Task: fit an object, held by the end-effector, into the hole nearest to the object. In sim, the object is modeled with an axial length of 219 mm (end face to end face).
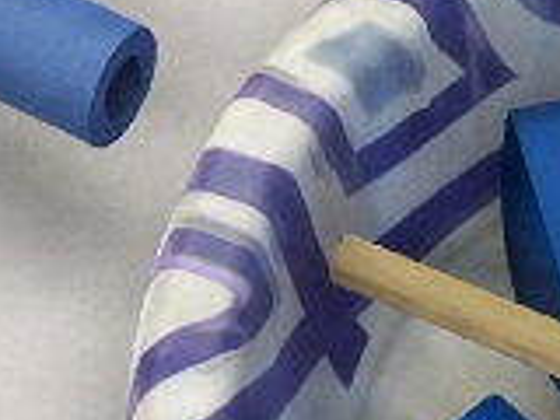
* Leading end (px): (339, 257)
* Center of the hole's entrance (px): (123, 88)
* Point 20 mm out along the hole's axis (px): (272, 159)
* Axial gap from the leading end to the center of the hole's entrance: 31.1 mm
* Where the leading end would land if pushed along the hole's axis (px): (108, 146)

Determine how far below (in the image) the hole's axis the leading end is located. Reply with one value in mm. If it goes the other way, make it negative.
6.8

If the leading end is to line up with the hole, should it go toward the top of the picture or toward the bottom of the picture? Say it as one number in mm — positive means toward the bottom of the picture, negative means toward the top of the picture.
-6.8

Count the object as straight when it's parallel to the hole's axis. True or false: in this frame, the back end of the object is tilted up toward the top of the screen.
True

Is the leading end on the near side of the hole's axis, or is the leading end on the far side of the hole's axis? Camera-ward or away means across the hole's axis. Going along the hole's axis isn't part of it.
Far side

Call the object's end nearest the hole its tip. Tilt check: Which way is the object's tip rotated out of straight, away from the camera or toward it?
The tip is rotated 6° away from the camera.

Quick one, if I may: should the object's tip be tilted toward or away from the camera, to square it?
Toward
